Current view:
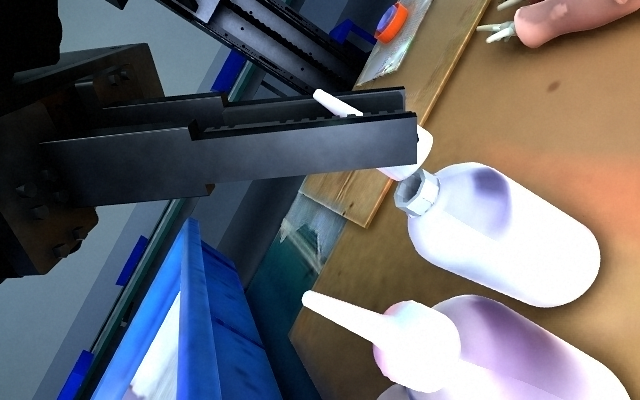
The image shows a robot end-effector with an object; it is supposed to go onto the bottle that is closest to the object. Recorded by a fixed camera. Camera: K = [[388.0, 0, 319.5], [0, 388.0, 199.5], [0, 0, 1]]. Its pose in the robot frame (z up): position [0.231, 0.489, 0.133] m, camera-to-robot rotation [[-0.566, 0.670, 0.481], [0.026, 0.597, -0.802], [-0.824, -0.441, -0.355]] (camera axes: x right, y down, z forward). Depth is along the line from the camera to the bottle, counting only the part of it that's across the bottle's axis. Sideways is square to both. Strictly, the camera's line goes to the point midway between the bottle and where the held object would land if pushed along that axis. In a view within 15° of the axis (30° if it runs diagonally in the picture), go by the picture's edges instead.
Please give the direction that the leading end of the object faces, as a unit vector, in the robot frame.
[0.01, 0.01, -1.00]

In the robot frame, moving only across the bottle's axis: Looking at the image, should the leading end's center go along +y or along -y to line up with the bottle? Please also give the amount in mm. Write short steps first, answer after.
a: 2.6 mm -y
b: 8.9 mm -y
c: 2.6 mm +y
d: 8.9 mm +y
Move down in the image ≈ 7.8 mm, along [0.94, 0.34, 0.00]
Move farther from the camera ≈ -6.6 mm, along [0.34, -0.94, 0.00]
y: 7.8 × 0.34 + -6.6 × -0.94 = 8.9 mm
Answer: d

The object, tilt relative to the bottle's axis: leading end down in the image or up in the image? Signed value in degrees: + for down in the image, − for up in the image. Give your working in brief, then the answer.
Leading end at (413, 157)
30 mm back along its center line: (330, 101)
If it were straight, that would be at (329, 103)
The difference has a component of 2.0 px up in the image
At about 3.87 px/mm, that's 2.0 / 3.87 = 0.5 mm
Its tail end leans asin(0.5 / 30) = 1° that way, so its leading end points down in the image
Answer: 1

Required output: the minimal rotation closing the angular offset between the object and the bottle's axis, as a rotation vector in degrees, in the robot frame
[-1, 1, 0]

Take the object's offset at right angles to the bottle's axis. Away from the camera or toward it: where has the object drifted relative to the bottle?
Away from it

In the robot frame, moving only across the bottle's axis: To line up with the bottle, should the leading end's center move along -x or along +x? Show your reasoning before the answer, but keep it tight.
Move down in the image ≈ 7.8 mm, along [0.94, 0.34, 0.00]
Move farther from the camera ≈ -6.6 mm, along [0.34, -0.94, 0.00]
x: 7.8 × 0.94 + -6.6 × 0.34 = 5.1 mm
Answer: +x

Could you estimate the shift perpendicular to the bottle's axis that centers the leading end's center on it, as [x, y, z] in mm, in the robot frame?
[5.1, 8.9, 0.0]
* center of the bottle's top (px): (408, 187)
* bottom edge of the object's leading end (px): (397, 181)
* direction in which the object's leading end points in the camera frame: [0.82, 0.46, 0.35]
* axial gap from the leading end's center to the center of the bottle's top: 0.2 mm
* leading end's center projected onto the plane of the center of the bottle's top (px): (414, 158)
